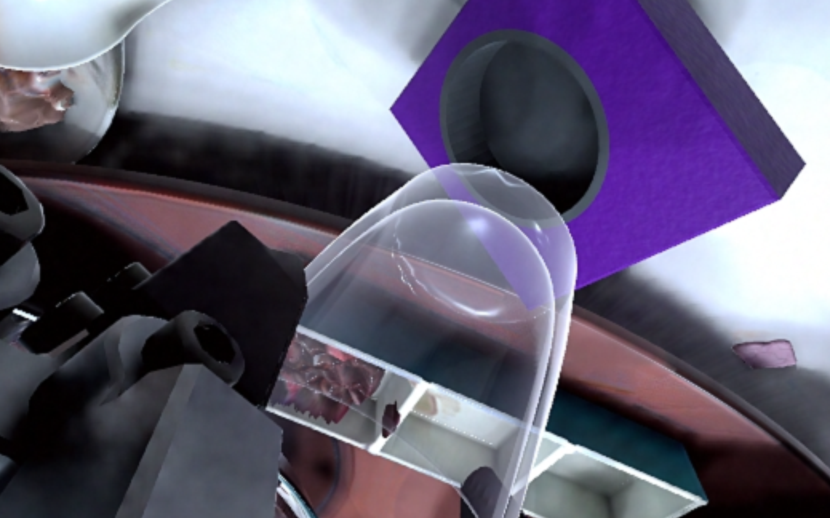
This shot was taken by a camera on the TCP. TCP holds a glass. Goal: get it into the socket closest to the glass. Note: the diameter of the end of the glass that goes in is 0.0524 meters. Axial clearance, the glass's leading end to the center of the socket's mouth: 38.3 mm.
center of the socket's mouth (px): [514, 136]
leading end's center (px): [479, 250]
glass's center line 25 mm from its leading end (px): [440, 314]
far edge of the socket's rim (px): [462, 173]
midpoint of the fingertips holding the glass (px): [388, 377]
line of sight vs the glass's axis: 40 degrees
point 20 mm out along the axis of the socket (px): [472, 158]
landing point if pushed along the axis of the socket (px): [559, 194]
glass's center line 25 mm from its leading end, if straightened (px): [409, 300]
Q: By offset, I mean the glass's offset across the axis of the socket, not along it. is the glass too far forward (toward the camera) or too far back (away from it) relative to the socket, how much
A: too far forward, 3 mm
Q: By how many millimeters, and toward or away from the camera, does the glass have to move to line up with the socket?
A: 3 mm away from the camera.
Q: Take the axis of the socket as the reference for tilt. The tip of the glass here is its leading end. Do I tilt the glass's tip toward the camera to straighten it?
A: Yes.
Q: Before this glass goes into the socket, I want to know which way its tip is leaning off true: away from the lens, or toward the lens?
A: Away from the lens
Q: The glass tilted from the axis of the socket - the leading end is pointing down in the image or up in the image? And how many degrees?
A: 14 degrees up
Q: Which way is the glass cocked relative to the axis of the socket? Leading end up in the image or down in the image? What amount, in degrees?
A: 14 degrees up
